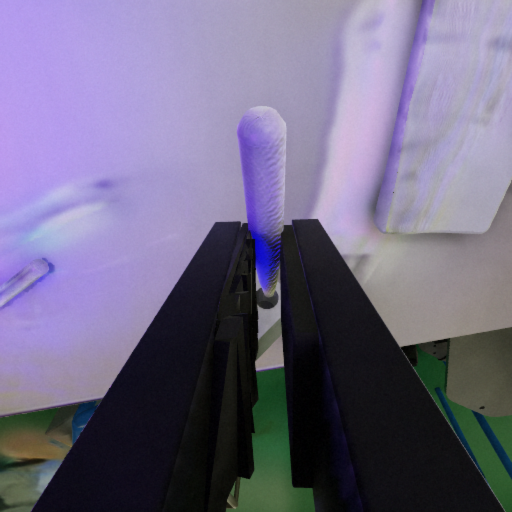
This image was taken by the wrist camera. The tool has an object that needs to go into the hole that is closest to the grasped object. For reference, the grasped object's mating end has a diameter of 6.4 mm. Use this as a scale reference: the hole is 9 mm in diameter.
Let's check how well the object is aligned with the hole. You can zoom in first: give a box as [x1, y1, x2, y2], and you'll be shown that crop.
[170, 230, 320, 380]
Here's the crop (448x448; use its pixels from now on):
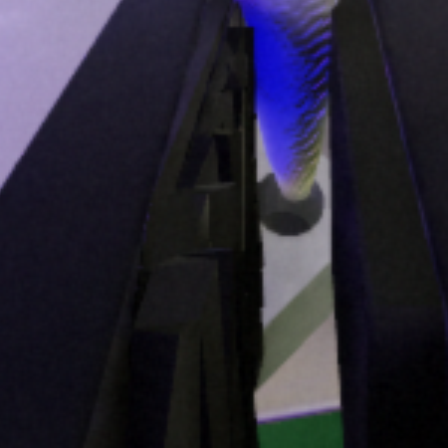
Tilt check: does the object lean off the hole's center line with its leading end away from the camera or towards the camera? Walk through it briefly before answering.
If it were straight, the object would be seen about 22° from end-on
It's seen about 26° from end-on
Its tail end leans 26 - 22 = 4° away from the camera, so its leading end points towards the camera
Answer: Towards
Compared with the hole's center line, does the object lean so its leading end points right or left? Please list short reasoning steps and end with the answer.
Leading end at (295, 189)
30 mm back along its center line: (289, 27)
If it were straight, that would be at (317, 53)
The difference has a component of 31.5 px left
At about 12.33 px/mm, that's 31.5 / 12.33 = 2.6 mm
Its tail end leans asin(2.6 / 30) = 5° that way, so its leading end points right
Answer: Right
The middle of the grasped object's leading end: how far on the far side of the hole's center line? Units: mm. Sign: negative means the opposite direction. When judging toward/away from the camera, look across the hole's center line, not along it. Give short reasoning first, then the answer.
Leading end at (295, 189), hole at (288, 201)
Gap along the axis ≈ 16.6 mm
Pushed straight in, it lands at (287, 239)
Its miss has a component of 36.8 px towards the camera
Scale that way ≈ 7.63 px/mm
Offset = 36.8 / 7.63 = 4.8 mm
Answer: -4.8
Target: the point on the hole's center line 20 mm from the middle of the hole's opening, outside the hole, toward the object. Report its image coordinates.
(298, 135)
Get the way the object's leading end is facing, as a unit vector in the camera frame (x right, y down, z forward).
[0.05, 0.54, 0.84]
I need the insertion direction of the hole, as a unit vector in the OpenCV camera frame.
[-0.02, 0.47, 0.88]
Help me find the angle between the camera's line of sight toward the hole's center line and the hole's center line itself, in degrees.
21
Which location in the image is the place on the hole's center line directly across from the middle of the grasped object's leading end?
(296, 148)
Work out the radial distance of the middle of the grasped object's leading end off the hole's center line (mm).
4.9
